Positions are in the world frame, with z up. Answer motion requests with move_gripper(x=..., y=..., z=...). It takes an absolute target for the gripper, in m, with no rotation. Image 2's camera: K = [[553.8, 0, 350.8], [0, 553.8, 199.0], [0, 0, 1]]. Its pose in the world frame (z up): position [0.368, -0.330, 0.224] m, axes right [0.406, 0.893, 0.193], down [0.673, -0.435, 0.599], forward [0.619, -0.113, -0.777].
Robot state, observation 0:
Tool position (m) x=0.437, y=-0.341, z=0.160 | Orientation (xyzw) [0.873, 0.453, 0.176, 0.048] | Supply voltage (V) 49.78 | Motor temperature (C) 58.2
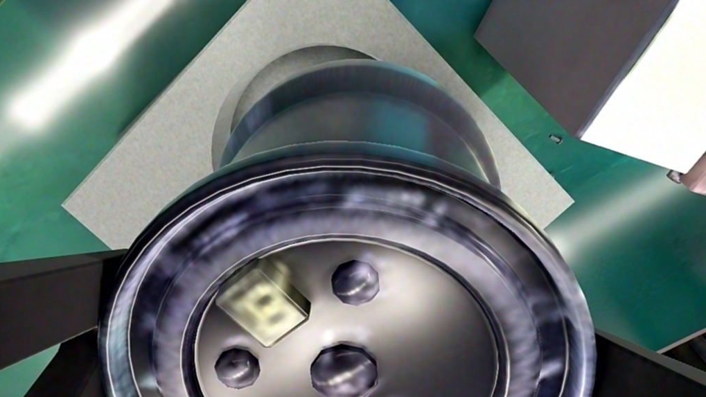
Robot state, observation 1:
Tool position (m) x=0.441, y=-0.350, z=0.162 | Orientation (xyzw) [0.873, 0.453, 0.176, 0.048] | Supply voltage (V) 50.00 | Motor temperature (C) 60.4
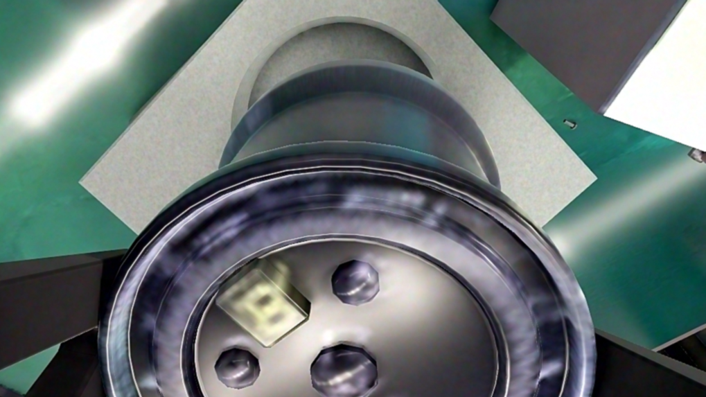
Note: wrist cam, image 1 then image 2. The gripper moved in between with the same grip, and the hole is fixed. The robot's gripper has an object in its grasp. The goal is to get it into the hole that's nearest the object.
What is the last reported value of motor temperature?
60.4 C
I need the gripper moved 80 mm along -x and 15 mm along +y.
move_gripper(x=0.361, y=-0.335, z=0.162)
